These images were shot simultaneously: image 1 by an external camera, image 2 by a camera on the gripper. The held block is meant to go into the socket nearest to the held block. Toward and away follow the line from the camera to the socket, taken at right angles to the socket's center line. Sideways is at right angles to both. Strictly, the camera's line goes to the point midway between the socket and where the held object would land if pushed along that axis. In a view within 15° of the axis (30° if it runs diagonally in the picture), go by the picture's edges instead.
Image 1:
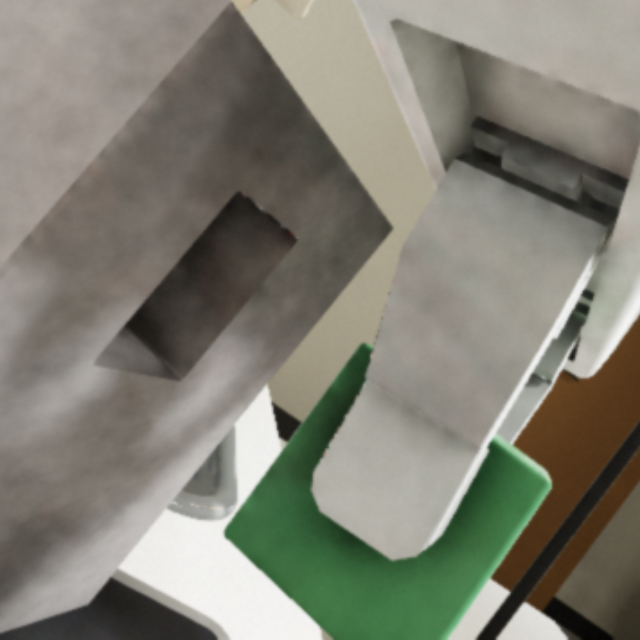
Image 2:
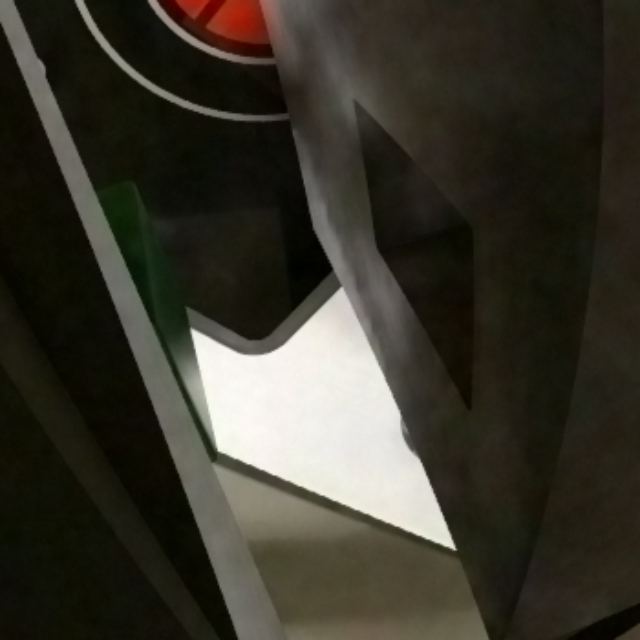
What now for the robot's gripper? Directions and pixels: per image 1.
Tilt the held block's tail end 3 deg down in the image, pivoting on its leading end. Shift the held block 5.3 mm up in the image and 5.9 mm toward the camera. Then slide it straight in.
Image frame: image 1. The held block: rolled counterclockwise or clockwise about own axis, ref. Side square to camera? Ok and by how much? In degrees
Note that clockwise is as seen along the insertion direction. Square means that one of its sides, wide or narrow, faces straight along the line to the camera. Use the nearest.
counterclockwise, 12 deg
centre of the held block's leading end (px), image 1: [317, 434]
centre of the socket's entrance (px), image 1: [207, 294]
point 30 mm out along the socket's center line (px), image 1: [318, 393]
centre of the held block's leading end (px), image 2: [173, 307]
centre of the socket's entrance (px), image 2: [411, 240]
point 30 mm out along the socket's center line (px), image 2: [189, 301]
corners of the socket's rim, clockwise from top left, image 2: [352, 96], [472, 227], [470, 414], [376, 247]
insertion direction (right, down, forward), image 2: [0.95, -0.27, -0.13]
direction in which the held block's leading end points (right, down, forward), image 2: [0.94, -0.32, -0.12]
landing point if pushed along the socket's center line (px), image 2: [398, 244]
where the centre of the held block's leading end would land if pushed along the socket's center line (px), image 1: [199, 325]
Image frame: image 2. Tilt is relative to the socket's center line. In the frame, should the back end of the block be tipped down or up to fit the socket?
up
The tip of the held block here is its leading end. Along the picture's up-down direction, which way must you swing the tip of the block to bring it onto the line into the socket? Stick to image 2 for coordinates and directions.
Downward
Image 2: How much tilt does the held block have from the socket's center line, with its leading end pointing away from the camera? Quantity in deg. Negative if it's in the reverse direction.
1
